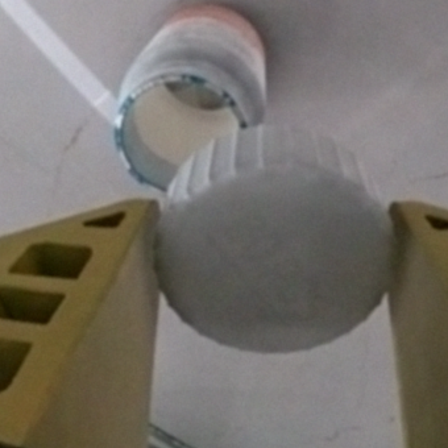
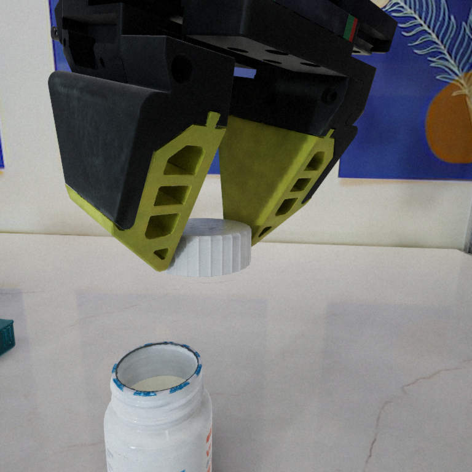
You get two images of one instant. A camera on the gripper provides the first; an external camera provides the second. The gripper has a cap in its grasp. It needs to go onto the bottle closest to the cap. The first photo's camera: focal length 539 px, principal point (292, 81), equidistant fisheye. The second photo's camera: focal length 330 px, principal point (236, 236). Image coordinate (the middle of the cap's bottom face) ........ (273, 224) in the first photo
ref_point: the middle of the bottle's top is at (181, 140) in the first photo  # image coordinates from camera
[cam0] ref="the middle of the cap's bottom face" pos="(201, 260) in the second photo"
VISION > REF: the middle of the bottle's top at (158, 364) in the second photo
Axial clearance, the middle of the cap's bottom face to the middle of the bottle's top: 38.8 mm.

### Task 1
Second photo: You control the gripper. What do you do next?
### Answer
Shift the cap 18.6 mm left and 13.6 mm to the near side. Then guide it straight on.
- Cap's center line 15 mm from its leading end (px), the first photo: (275, 272)
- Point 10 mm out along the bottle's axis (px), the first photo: (175, 158)
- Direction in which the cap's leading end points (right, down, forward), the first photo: [-0.06, -0.31, 0.95]
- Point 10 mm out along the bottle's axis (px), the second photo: (157, 341)
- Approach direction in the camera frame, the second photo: [-0.02, 0.97, 0.23]
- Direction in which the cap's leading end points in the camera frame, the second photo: [-0.02, 0.98, 0.22]
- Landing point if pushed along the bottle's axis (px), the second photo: (201, 342)
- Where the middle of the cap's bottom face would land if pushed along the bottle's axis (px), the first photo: (270, 140)
